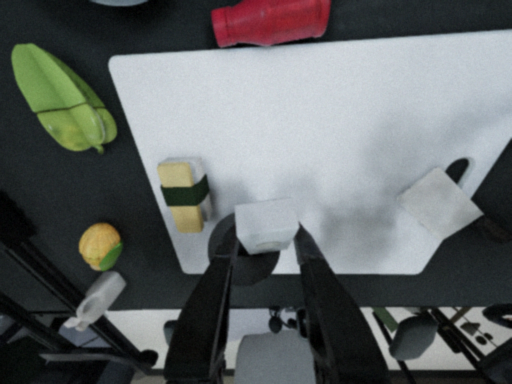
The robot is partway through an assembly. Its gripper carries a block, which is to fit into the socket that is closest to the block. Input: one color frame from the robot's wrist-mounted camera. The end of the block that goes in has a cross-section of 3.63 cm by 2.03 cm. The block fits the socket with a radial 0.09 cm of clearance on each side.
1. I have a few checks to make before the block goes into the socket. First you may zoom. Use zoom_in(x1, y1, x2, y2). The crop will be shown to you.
zoom_in(190, 140, 360, 310)
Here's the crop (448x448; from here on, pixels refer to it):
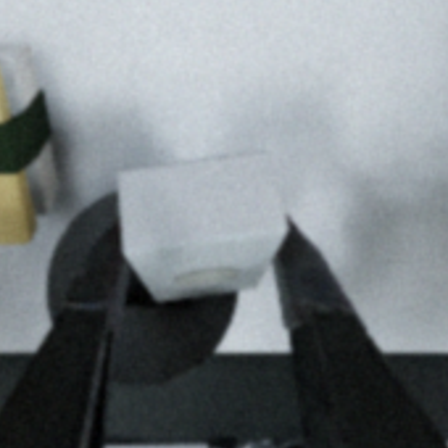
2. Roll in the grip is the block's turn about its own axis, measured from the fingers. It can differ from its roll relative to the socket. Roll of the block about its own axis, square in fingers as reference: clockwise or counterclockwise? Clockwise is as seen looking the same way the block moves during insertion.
counterclockwise
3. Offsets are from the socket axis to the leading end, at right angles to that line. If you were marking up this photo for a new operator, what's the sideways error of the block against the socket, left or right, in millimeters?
Right, 22.9 mm
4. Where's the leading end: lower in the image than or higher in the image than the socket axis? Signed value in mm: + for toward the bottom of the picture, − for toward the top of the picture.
-1.3
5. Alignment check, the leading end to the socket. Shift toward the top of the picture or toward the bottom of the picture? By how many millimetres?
1.3 mm down
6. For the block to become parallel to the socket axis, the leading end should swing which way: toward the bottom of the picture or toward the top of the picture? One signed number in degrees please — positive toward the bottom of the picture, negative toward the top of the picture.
0
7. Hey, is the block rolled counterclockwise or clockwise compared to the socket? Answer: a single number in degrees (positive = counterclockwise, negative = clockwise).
7
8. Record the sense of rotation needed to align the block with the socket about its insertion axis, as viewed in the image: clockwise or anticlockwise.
clockwise
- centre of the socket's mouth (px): [141, 275]
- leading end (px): [202, 266]
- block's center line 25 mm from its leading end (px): [201, 249]
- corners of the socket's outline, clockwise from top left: [94, 246], [191, 245], [192, 306], [89, 306]
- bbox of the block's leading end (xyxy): [149, 232, 257, 302]
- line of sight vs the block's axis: 12 degrees
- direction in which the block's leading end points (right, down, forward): [0.07, 0.48, 0.88]
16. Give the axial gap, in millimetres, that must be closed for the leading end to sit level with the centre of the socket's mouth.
Hard to tell from nearly end-on: about 0 to 12 mm. A side view would settle it.
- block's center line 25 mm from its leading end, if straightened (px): [201, 248]
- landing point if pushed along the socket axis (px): [202, 270]
